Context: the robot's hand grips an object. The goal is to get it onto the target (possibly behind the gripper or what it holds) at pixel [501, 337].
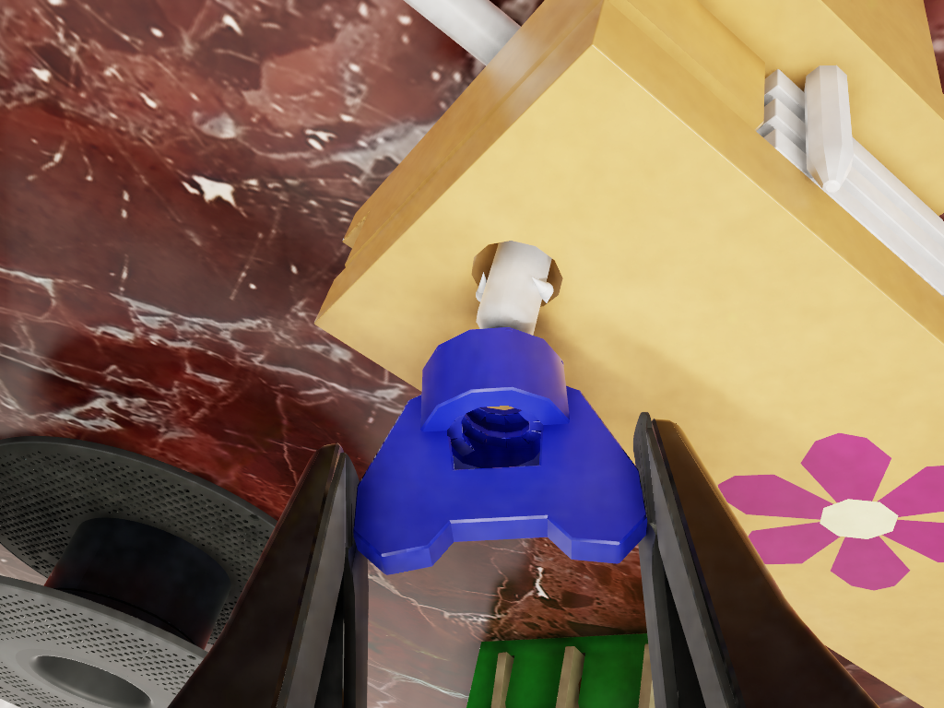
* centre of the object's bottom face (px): x=493, y=375
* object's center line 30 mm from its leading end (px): x=500, y=547
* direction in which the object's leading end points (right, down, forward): [-0.01, -0.72, 0.70]
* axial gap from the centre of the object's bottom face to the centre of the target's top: 3.7 mm
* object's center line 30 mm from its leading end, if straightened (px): x=446, y=548
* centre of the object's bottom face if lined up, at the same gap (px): x=496, y=356
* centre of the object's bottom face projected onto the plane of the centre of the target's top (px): x=498, y=357

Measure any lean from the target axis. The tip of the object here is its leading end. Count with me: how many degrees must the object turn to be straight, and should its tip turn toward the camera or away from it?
5 degrees, toward the camera.

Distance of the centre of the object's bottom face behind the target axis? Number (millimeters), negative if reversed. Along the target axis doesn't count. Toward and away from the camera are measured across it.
4.6

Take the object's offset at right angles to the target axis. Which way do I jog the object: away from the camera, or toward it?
toward

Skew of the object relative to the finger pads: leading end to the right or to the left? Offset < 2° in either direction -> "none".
none
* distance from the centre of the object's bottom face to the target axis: 4.6 mm
